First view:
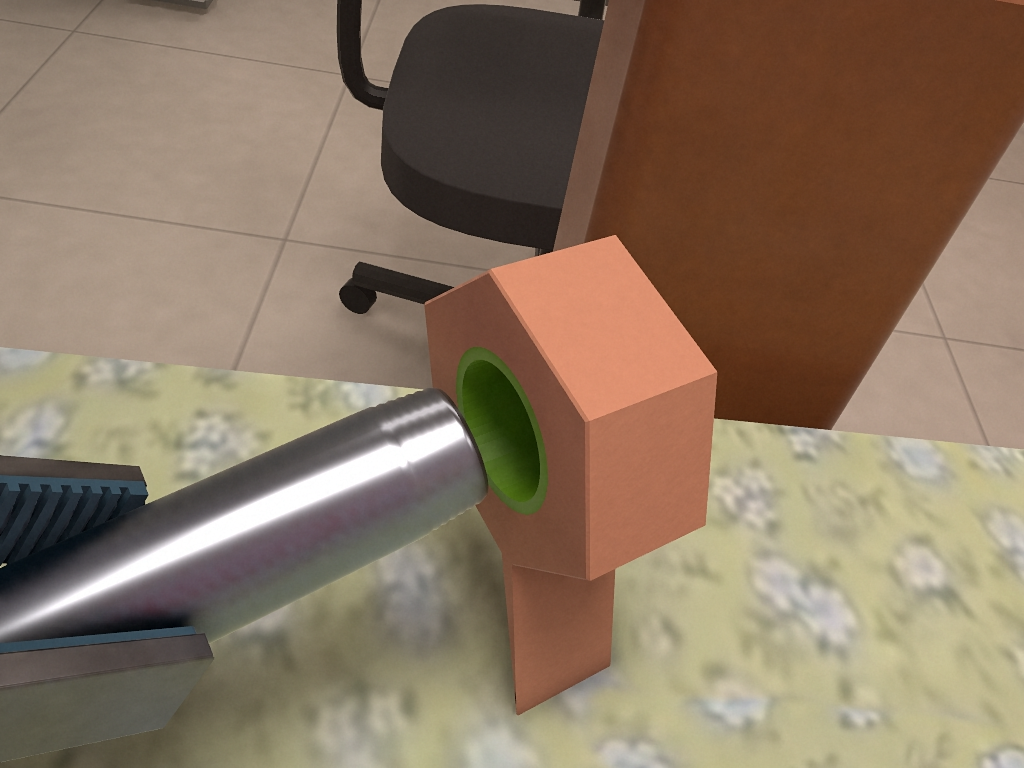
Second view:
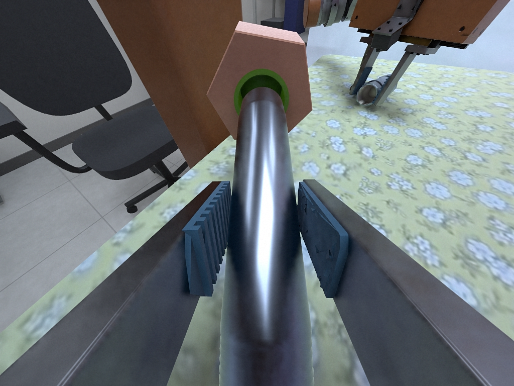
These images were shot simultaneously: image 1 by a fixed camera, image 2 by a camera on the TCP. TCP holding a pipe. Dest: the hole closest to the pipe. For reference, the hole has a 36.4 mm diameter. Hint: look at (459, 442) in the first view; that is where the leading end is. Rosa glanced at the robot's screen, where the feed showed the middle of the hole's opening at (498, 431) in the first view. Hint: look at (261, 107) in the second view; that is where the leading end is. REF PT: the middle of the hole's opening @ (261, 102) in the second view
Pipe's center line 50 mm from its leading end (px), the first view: (257, 536)
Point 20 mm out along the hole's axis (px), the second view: (261, 116)
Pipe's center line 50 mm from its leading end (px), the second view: (262, 162)
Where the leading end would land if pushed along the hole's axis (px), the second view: (261, 100)
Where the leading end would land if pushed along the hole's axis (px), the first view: (500, 427)
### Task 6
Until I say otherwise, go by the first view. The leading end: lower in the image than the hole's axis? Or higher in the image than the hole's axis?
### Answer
Higher
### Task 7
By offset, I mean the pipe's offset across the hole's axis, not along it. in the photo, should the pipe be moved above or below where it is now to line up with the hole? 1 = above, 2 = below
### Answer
2
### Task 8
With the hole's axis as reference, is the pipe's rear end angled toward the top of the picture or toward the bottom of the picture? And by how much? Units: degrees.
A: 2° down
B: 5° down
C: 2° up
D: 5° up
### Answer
B
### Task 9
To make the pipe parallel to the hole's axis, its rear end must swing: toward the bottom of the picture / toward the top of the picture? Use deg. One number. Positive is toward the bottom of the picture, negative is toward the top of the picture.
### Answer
-5
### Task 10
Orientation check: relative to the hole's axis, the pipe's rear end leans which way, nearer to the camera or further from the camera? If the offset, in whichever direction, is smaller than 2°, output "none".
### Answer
Further
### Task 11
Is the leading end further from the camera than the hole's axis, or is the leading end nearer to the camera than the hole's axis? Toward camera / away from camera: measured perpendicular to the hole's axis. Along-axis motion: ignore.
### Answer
Nearer
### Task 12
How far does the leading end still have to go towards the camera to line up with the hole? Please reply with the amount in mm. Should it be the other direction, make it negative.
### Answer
-1.7
